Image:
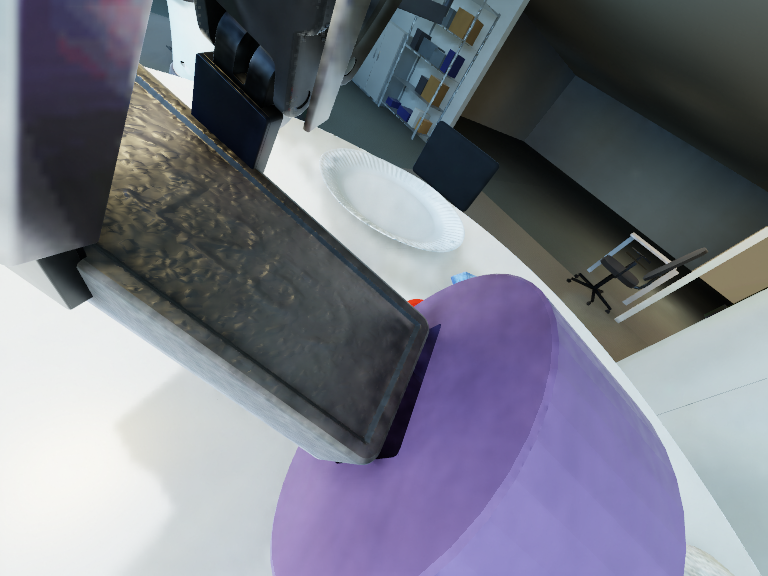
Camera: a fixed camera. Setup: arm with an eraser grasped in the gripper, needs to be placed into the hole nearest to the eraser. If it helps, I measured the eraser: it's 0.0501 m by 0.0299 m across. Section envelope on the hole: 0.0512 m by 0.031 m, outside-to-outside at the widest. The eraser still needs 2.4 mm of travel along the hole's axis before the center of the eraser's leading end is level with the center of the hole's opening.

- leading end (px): (383, 391)
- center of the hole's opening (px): (392, 386)
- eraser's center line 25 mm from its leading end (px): (325, 345)
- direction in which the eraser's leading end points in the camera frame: [0.74, 0.65, 0.19]
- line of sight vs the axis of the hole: 65 degrees
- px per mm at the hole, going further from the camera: 1.3
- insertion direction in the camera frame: [0.69, 0.70, 0.18]
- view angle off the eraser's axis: 66 degrees
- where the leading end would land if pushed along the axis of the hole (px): (388, 395)
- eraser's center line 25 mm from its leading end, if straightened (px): (329, 341)
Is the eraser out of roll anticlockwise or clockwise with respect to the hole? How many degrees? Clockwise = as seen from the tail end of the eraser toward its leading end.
8 degrees clockwise
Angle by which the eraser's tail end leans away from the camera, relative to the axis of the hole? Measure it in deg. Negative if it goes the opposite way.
0
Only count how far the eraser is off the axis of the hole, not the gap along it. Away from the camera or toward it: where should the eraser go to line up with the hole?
Away from it
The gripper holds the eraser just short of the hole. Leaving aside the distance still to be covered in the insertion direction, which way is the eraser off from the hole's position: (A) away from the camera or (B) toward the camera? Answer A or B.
B
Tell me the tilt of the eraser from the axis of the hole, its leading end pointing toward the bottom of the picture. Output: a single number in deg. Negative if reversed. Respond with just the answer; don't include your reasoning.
-4
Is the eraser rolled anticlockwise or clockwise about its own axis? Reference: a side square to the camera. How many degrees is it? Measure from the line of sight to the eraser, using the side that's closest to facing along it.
25 degrees anticlockwise
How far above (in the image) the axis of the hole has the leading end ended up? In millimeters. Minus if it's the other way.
-3.1
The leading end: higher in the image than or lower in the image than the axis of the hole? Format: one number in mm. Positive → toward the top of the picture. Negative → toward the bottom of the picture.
-3.1
